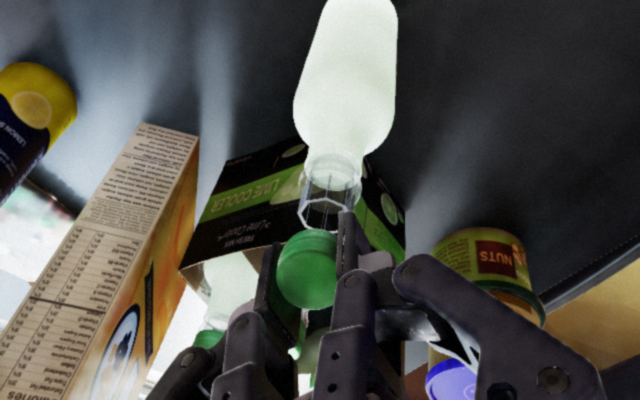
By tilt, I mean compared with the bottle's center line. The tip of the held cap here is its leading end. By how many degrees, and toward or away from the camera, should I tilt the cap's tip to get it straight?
27 degrees, toward the camera.

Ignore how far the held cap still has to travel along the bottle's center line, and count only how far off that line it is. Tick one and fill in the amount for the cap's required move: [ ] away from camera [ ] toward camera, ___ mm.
Toward camera, 8.9 mm
